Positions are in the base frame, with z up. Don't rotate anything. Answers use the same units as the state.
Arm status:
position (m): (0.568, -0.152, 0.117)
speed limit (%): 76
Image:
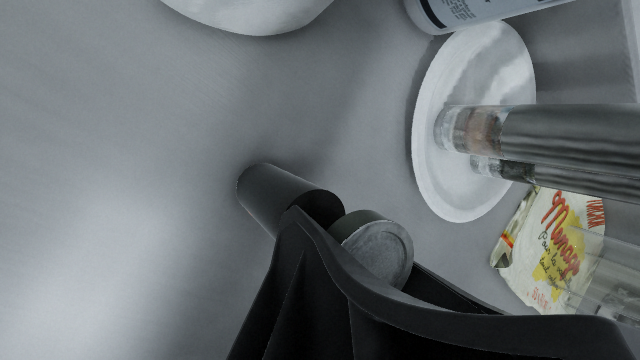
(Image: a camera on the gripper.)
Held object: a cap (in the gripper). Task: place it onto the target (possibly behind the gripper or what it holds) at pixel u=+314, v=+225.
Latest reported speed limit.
76%
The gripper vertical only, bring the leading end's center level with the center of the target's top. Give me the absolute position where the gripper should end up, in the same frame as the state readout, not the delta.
(0.568, -0.152, 0.081)
